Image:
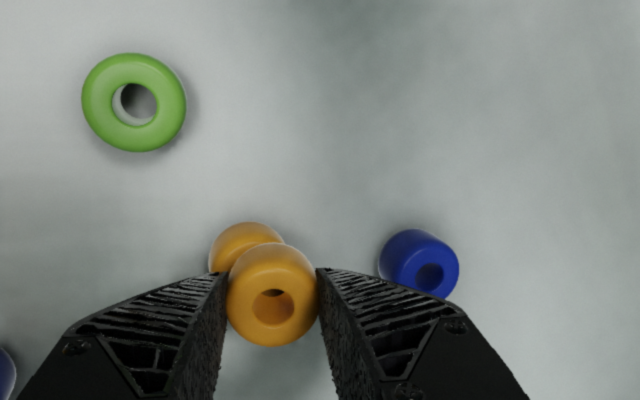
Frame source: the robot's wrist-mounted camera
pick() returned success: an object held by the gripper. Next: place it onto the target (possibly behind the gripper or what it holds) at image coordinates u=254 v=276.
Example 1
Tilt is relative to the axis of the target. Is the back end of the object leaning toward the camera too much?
Yes
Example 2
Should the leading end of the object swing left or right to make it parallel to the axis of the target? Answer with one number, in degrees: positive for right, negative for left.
-8.3
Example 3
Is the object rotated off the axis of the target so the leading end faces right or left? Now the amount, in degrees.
Right, 8.3°
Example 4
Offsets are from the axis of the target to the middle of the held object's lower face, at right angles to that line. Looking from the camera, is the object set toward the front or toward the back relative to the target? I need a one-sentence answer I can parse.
It is set toward the back.
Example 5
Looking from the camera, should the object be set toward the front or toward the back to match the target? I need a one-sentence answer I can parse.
It should be set toward the front.
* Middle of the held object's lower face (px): (272, 279)
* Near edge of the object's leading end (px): (259, 243)
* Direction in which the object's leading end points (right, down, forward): [-0.12, -0.26, 0.96]
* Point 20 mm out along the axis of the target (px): (263, 307)
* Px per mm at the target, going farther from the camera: 2.7
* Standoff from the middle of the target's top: 3.2 mm
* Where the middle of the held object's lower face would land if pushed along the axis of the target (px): (270, 275)
